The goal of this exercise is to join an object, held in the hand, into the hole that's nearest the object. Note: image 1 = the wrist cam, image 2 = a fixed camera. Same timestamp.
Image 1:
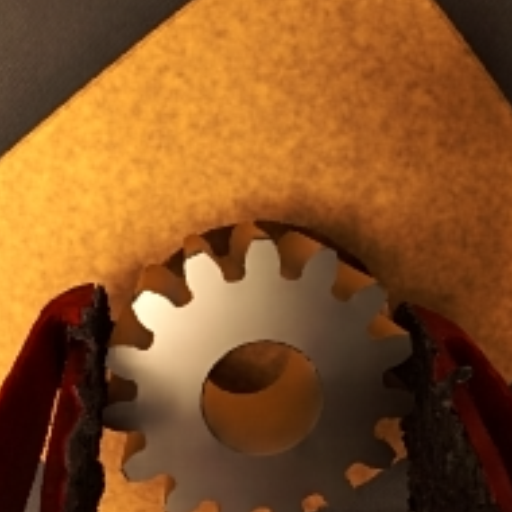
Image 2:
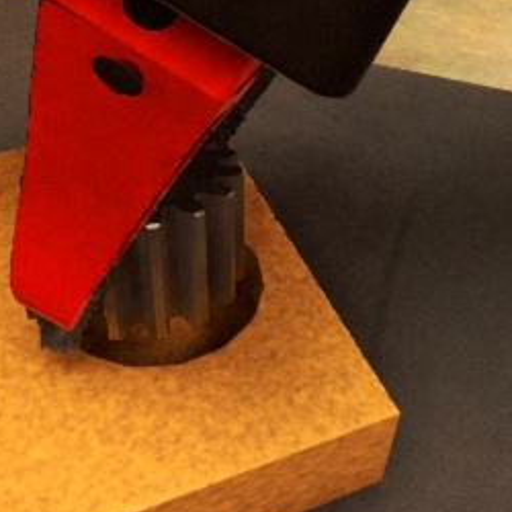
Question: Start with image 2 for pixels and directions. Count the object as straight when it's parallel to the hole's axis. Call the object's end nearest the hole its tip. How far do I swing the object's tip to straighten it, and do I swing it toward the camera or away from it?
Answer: 10°, away from the camera
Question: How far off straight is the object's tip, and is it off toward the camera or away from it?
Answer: 10°, toward the camera
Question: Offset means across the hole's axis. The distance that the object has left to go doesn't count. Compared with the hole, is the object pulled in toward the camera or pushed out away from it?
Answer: Pulled in
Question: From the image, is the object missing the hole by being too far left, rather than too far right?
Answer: Yes
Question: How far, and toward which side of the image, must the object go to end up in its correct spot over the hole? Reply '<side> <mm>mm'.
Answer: right 3mm
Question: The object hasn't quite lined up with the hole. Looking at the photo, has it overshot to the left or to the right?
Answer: It has overshot to the left.
